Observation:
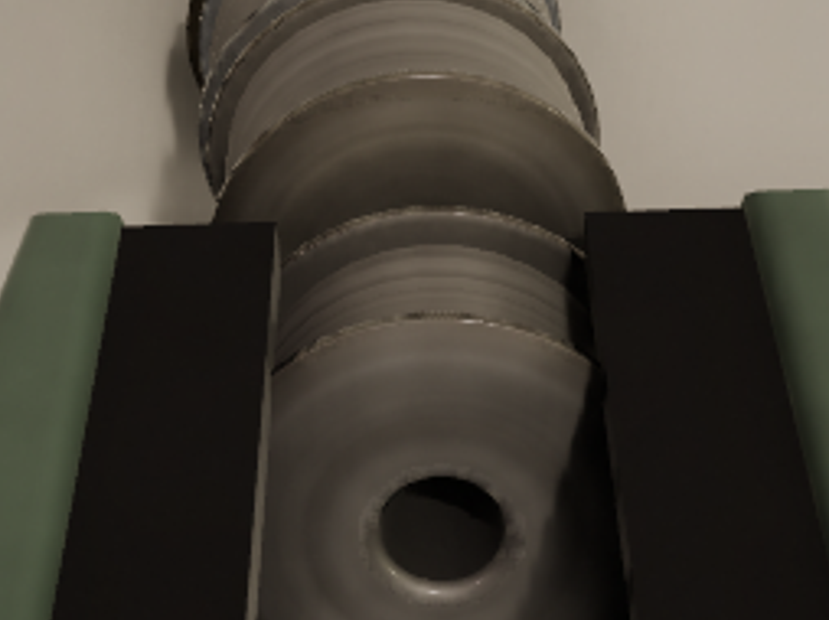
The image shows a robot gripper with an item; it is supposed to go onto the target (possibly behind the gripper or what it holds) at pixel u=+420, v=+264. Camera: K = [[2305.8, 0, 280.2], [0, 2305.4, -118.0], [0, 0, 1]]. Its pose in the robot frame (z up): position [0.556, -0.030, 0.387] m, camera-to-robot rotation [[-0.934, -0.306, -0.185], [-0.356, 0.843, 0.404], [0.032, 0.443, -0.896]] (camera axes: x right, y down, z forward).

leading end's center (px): (437, 394)
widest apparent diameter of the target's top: 425 px
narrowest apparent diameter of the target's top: 349 px
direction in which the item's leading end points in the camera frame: [0.05, -0.34, 0.94]
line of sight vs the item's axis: 32°
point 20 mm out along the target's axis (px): (459, 533)
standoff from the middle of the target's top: 0.0057 m
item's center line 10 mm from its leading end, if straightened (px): (458, 532)
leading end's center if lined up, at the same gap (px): (430, 332)
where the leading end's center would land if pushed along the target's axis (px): (427, 324)
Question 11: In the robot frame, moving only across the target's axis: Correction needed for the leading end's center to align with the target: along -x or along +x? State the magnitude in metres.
+x, 0.0018 m
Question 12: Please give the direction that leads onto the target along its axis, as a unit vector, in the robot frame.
[0.00, 0.00, -1.00]
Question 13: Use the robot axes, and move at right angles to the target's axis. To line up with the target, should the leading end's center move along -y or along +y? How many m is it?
-y, 0.0034 m
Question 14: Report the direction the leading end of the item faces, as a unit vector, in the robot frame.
[-0.12, 0.08, -0.99]
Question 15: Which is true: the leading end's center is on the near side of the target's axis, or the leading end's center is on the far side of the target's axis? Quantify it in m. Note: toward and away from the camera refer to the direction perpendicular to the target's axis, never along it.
far side, 0.0039 m
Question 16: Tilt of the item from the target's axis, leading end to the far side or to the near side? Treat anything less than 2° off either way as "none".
far side
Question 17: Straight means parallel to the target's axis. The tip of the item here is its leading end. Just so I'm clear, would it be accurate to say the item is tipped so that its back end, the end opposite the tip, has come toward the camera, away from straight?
Yes
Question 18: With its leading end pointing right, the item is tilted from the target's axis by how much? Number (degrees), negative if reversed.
4
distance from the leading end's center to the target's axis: 0.0039 m
